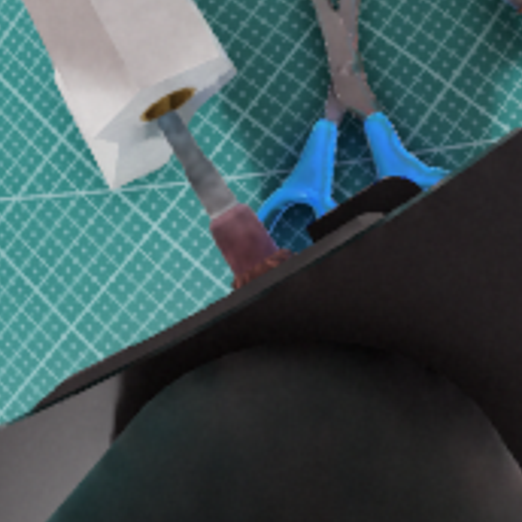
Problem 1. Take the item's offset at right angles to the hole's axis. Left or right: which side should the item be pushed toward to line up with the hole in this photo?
right

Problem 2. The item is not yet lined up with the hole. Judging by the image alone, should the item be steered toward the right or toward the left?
Toward the right

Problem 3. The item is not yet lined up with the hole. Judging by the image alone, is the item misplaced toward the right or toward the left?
Toward the left

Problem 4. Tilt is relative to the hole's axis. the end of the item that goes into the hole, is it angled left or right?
left

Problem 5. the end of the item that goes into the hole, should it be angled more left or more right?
right

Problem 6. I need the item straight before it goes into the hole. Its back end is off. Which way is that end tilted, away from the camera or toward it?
Away from the camera.

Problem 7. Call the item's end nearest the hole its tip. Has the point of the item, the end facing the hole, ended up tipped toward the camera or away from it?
Toward the camera
